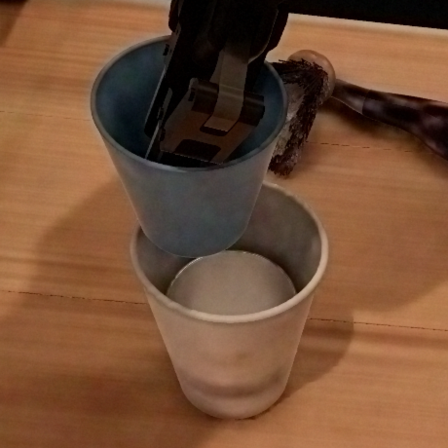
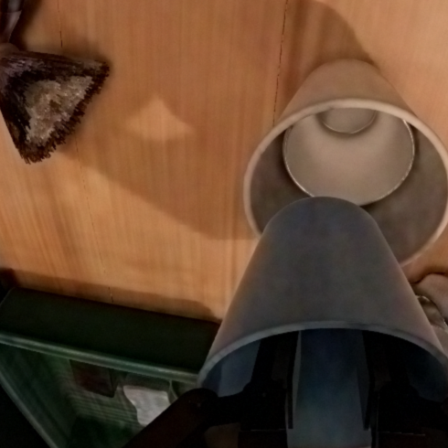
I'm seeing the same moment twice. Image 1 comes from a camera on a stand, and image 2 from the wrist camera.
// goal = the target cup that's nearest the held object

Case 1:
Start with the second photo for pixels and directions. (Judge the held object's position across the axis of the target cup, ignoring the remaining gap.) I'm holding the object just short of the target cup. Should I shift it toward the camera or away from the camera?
I should shift it toward the camera.

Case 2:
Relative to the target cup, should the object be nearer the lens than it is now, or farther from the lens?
Nearer

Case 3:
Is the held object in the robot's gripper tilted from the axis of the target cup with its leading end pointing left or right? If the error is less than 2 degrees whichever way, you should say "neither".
Left

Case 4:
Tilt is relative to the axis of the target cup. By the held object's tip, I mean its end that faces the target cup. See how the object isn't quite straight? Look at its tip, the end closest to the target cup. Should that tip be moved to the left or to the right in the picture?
Right
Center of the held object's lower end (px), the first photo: (194, 217)
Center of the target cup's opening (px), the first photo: (230, 243)
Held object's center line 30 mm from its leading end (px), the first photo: (193, 175)
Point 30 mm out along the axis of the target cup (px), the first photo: (229, 200)
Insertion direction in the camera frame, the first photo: [-0.09, 0.69, 0.72]
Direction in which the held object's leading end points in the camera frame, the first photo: [-0.10, 0.65, 0.75]
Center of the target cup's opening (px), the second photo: (349, 203)
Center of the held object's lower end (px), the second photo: (321, 242)
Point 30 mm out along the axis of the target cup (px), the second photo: (350, 249)
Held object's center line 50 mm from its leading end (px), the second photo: (324, 332)
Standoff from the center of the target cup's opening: 6.5 mm
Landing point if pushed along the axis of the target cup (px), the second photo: (321, 233)
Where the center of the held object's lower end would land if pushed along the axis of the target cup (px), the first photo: (195, 226)

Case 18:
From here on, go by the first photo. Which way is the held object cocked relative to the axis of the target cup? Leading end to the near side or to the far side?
Far side

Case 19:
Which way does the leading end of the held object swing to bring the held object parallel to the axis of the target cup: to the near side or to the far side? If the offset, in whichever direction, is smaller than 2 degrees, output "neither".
Near side
